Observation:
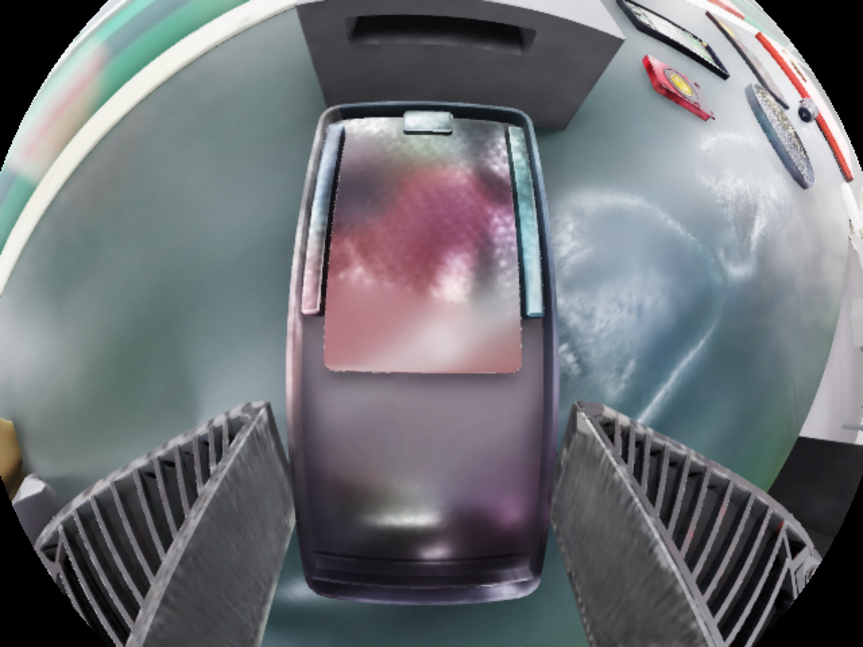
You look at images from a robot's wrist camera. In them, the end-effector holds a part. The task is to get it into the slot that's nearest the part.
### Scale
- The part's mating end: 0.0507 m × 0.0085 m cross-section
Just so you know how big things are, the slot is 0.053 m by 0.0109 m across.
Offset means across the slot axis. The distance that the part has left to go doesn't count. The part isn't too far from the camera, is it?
Yes, it is.

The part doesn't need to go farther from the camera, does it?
No, it doesn't.

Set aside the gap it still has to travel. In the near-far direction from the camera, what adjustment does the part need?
Move it nearer the camera.

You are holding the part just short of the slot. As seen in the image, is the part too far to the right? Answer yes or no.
No

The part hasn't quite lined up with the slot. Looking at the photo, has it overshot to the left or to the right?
It has overshot to the left.

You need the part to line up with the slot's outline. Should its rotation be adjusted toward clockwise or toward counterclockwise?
It should be adjusted toward clockwise.
